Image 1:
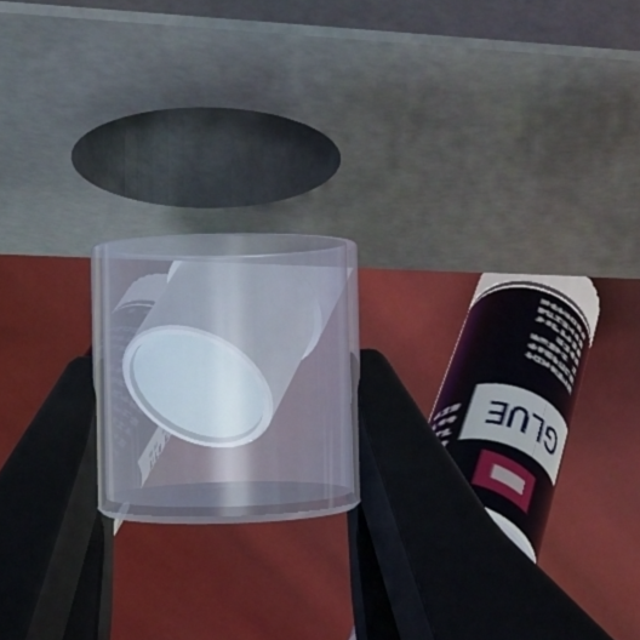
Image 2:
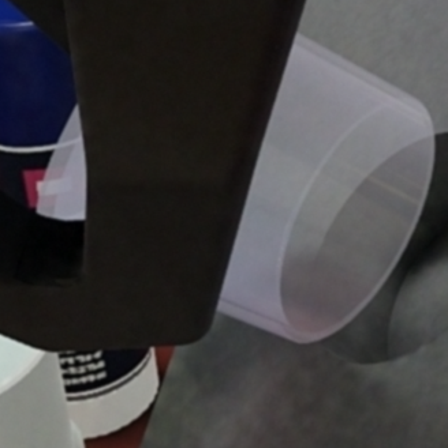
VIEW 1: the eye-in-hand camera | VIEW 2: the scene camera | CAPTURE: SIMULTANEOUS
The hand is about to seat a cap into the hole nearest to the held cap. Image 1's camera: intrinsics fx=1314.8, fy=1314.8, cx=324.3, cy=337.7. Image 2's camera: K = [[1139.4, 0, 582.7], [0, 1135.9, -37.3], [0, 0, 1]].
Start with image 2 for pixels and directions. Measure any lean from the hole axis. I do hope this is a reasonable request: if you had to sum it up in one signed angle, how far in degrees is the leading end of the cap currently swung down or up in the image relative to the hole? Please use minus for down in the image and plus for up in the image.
+10°
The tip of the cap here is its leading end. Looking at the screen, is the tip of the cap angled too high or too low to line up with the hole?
Too high
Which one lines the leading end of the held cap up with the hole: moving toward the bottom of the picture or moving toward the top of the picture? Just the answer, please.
Up
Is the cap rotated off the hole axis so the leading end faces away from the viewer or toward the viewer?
Toward
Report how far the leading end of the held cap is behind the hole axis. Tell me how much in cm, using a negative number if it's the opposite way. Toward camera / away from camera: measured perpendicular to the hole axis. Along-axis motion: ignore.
-0.12
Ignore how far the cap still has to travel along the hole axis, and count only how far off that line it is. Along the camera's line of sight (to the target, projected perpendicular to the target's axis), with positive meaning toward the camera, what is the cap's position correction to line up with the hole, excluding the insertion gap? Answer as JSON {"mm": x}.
{"mm": -1.2}
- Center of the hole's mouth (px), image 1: (207, 162)
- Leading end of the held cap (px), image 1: (224, 246)
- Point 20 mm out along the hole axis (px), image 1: (208, 364)
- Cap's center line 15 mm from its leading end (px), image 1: (228, 404)
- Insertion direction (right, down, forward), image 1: [-0.03, -0.97, 0.24]
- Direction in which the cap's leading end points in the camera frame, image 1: [-0.02, -1.00, 0.01]
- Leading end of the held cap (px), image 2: (352, 213)
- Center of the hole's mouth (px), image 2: (407, 240)
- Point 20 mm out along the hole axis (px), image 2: (271, 137)
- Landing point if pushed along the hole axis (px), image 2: (406, 254)
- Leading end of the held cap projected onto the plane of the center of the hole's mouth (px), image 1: (224, 162)
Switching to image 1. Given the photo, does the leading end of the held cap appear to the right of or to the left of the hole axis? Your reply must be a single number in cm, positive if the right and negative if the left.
0.16
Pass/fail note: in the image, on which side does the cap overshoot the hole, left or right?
Right
